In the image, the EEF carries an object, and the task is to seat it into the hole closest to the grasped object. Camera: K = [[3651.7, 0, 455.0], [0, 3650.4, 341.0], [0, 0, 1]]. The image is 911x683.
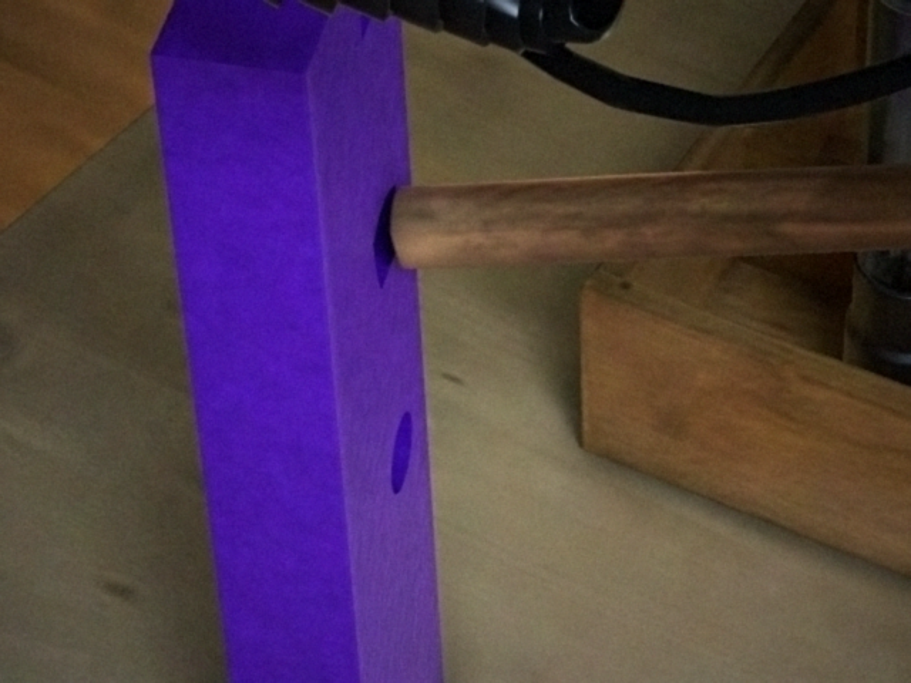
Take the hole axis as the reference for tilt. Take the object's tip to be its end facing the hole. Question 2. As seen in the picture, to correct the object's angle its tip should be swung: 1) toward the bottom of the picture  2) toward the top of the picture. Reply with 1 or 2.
2

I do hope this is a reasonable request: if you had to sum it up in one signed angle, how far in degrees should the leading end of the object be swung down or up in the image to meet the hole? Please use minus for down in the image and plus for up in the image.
+9.1°

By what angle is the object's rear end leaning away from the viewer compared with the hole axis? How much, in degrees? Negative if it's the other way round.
-0.8
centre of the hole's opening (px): (386, 236)
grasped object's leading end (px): (397, 228)
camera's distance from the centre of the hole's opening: 68.0 cm
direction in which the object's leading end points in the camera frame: [-0.98, 0.02, 0.21]
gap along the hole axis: 2 mm
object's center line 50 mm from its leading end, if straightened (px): (661, 263)
